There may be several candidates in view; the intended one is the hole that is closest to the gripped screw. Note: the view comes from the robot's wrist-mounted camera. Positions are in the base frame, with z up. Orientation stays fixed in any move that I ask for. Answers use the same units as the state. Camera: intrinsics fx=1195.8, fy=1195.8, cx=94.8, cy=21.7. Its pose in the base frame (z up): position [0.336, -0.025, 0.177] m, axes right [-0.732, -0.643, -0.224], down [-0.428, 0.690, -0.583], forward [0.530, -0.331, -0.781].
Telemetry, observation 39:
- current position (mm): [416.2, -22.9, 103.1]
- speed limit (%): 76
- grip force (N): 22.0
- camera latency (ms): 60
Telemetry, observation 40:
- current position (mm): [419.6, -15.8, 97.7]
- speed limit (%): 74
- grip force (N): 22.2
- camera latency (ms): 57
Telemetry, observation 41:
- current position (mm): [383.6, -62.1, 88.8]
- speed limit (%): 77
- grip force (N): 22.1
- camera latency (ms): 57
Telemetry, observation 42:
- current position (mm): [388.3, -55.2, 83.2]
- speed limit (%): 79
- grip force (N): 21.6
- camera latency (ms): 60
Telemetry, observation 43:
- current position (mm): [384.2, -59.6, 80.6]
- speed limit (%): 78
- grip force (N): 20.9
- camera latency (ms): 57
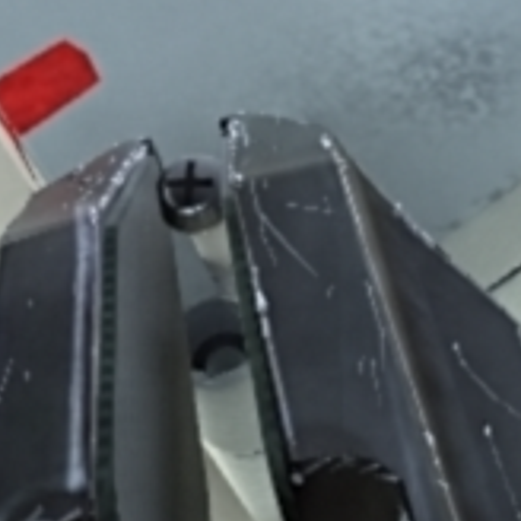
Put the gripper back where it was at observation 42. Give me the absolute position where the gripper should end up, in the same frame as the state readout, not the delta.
[388.3, -55.2, 83.2]
